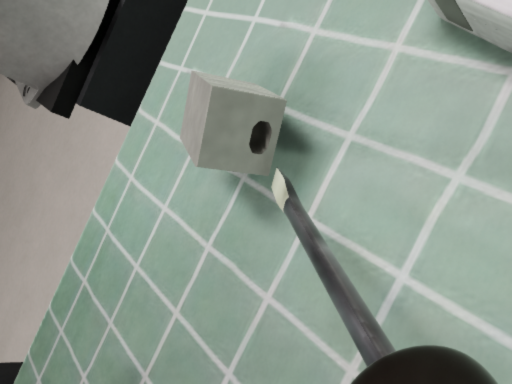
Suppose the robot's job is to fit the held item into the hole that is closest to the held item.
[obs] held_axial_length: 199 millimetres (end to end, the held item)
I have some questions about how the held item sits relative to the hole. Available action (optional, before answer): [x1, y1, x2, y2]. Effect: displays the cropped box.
[190, 100, 340, 250]
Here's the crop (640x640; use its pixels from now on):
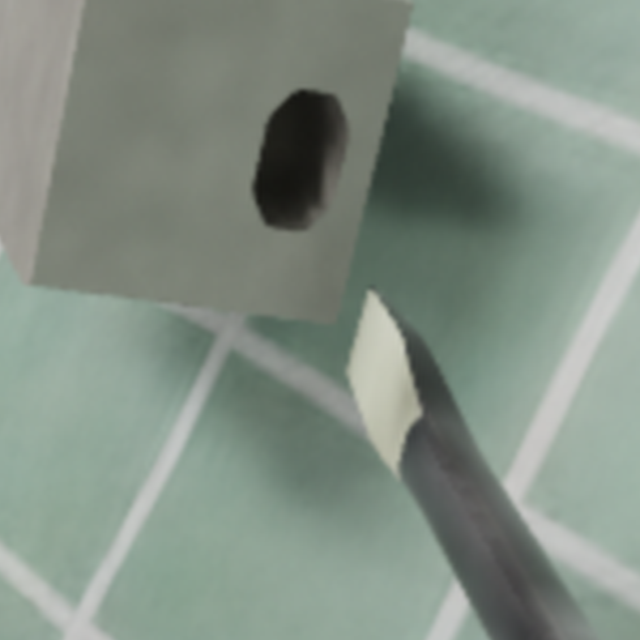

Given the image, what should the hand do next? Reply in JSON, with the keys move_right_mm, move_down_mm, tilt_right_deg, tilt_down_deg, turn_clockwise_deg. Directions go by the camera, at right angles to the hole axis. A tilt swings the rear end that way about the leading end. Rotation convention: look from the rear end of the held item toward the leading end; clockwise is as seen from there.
{"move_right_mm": 1.0, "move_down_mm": -9.1, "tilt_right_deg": 8, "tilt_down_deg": 1, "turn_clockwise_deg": 0}

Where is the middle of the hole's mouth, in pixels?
[301, 161]

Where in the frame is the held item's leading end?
[362, 331]

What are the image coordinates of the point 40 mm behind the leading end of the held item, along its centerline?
[484, 537]

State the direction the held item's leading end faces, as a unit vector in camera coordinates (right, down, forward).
[-0.16, -0.36, 0.92]

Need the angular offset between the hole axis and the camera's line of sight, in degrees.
23°

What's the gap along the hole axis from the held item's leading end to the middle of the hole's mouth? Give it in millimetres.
20.7 mm

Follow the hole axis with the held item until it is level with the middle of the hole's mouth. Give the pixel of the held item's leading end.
[290, 257]

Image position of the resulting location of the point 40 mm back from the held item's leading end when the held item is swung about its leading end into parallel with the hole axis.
[563, 536]
